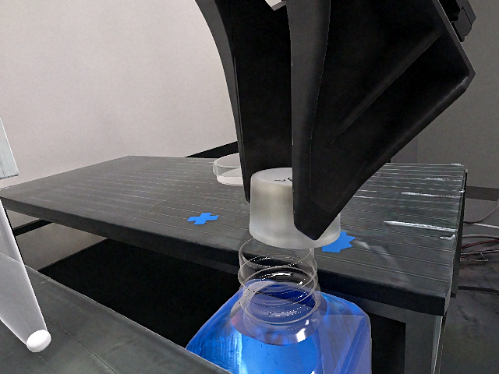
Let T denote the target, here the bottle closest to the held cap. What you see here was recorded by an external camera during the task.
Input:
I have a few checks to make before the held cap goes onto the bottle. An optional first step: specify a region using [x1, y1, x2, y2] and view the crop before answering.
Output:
[220, 150, 400, 330]
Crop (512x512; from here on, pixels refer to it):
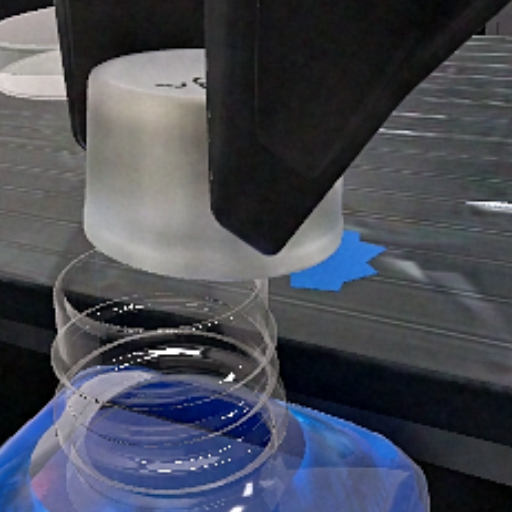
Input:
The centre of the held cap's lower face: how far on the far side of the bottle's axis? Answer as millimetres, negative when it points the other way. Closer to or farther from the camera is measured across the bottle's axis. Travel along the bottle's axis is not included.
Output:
4.5
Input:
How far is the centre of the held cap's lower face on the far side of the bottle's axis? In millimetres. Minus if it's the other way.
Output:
4.5
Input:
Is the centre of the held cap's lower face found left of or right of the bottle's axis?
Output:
right
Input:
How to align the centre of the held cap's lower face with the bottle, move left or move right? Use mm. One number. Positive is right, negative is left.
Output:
-8.9
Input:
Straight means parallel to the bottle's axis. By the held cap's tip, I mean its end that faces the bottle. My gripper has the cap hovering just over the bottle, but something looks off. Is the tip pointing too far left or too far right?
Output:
Too far left.
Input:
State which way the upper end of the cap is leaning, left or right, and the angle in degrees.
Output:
Right, 5 degrees
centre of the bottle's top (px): (158, 277)
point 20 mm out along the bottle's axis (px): (147, 158)
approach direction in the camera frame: [0.11, 0.95, 0.28]
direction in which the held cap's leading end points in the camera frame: [0.01, 0.97, 0.25]
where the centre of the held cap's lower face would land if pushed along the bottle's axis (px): (213, 260)
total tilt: 6°
